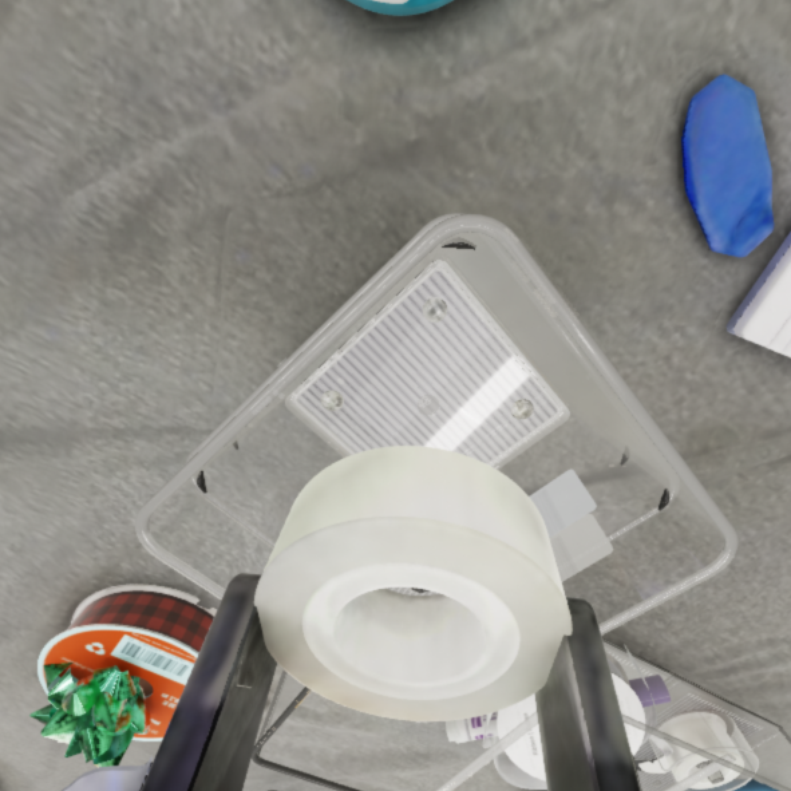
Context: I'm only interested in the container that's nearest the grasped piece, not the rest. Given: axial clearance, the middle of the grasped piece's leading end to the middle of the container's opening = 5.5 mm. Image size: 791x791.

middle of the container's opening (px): (441, 544)
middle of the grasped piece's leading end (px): (415, 552)
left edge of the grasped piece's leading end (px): (288, 550)
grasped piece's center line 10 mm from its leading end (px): (411, 594)
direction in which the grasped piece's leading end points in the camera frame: [0.07, -0.48, 0.87]
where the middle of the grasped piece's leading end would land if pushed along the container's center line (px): (414, 534)
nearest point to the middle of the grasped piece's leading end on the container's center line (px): (443, 563)
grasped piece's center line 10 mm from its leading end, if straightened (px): (415, 592)
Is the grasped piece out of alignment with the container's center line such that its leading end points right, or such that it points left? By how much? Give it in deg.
5° right
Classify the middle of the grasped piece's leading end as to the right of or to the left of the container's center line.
left
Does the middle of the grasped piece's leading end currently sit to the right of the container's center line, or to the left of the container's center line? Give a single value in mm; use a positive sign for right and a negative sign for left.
-5.7
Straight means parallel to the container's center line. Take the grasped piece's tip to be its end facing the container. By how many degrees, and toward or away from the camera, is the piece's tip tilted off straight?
4 degrees, toward the camera.
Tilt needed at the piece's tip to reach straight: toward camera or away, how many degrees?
Away, 4°
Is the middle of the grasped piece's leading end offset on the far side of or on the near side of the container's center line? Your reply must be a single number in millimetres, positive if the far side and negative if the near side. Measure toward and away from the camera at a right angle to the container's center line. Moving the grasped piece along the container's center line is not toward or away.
-3.3
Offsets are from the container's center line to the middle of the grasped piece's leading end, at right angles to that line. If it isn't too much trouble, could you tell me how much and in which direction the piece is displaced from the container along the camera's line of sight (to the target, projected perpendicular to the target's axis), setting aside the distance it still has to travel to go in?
3.3 mm toward the camera
